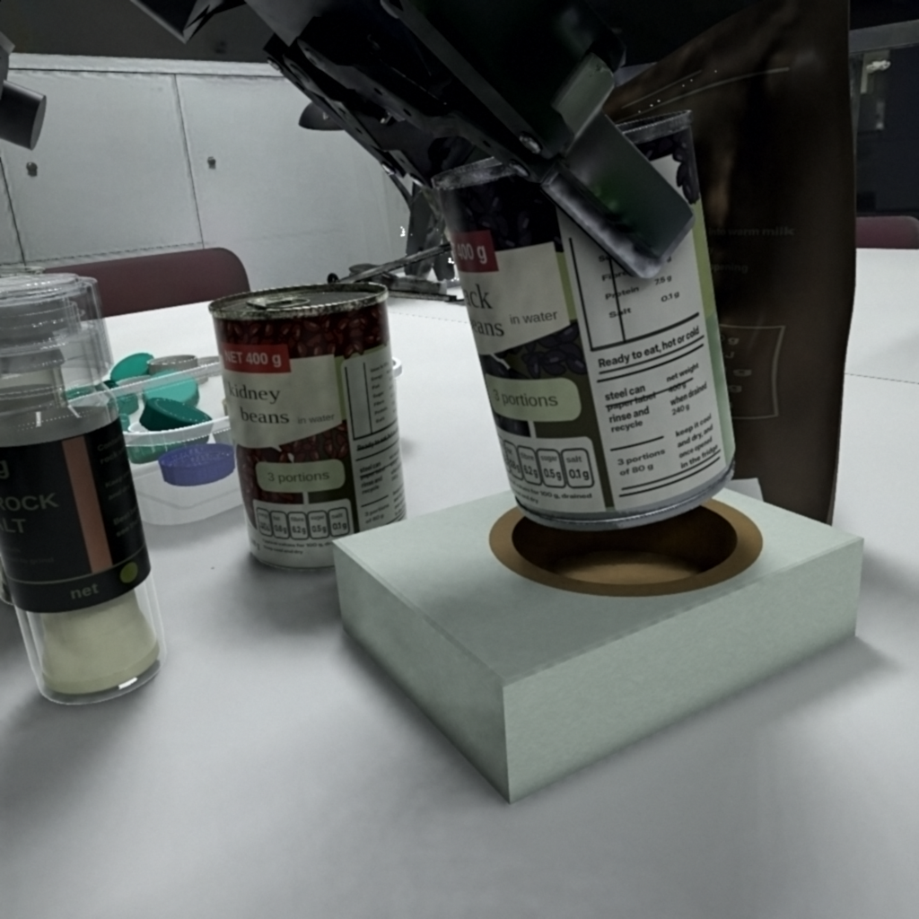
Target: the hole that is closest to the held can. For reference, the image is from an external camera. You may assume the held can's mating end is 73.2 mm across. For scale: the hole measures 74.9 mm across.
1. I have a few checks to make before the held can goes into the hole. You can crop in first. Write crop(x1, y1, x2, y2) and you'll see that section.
crop(389, 140, 919, 670)
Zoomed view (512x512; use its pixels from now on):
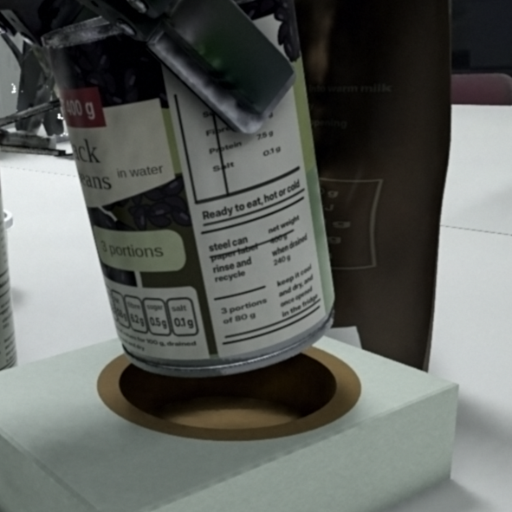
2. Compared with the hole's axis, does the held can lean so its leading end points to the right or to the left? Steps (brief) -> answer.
Leading end at (225, 326)
50 mm back along its center line: (198, 187)
If it were straight, that would be at (224, 182)
The difference has a component of 25.7 px to the left
At about 3.15 px/mm, that's 25.7 / 3.15 = 8.2 mm
Its top leans asin(8.2 / 50) = 9° that way, so its leading end points to the right
Answer: right
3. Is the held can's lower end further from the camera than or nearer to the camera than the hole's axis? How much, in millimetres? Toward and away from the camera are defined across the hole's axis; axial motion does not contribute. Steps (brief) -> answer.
Leading end at (225, 326), hole at (225, 379)
Gap along the axis ≈ 20.1 mm
Pushed straight in, it lands at (225, 380)
Its miss has a component of 1.5 px nearer to the camera
Scale that way ≈ 1.17 px/mm
Offset = 1.5 / 1.17 = 1.3 mm
Answer: 1.3 mm nearer
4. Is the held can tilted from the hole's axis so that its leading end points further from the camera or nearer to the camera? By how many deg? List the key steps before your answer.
If it were straight, the held can would be seen about 69° from end-on
It's seen about 66° from end-on
Its top leans 69 - 66 = 3° nearer to the camera, so its leading end points further from the camera
Answer: 3° further
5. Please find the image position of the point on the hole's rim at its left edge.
(119, 378)
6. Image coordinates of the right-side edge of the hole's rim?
(335, 380)
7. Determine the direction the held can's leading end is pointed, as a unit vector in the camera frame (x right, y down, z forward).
[0.24, 0.91, 0.35]
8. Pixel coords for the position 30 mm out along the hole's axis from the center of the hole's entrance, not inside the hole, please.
(224, 298)
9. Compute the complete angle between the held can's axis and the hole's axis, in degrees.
10
